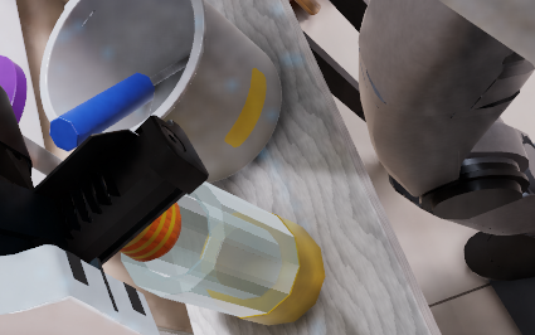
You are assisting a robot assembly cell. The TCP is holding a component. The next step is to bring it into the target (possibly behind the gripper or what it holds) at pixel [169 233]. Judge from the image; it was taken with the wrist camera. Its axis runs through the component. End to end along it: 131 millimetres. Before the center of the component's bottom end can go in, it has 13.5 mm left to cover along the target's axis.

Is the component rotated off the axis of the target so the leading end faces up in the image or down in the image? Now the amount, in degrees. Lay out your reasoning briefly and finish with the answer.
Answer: Leading end at (157, 231)
50 mm back along its center line: (62, 172)
If it were straight, that would be at (67, 198)
The difference has a component of 22.9 px up in the image
At about 3.19 px/mm, that's 22.9 / 3.19 = 7.2 mm
Its rear end leans asin(7.2 / 50) = 8° that way, so its leading end points down in the image
Answer: Down, 8 degrees

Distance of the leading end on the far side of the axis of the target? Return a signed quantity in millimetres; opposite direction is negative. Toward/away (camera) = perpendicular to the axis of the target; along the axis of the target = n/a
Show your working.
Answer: Leading end at (157, 231), target at (169, 233)
Gap along the axis ≈ 13.5 mm
Pushed straight in, it lands at (177, 238)
Its miss has a component of 10.1 px closer to the camera
Scale that way ≈ 2.24 px/mm
Offset = 10.1 / 2.24 = 4.5 mm
Answer: -4.5

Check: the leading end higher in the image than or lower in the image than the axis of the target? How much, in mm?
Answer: Lower, 0.7 mm

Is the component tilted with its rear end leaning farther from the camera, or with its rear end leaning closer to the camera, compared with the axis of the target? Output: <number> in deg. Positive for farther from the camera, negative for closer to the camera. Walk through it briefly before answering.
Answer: Leading end at (157, 231)
50 mm back along its center line: (62, 172)
If it were straight, that would be at (67, 198)
The difference has a component of 15.7 px farther from the camera
At about 2.29 px/mm, that's 15.7 / 2.29 = 6.9 mm
Its rear end leans asin(6.9 / 50) = 8° that way, so its leading end points closer to the camera
Answer: 8

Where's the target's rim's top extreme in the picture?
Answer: (184, 189)

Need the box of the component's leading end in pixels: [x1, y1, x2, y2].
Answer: [132, 201, 183, 261]
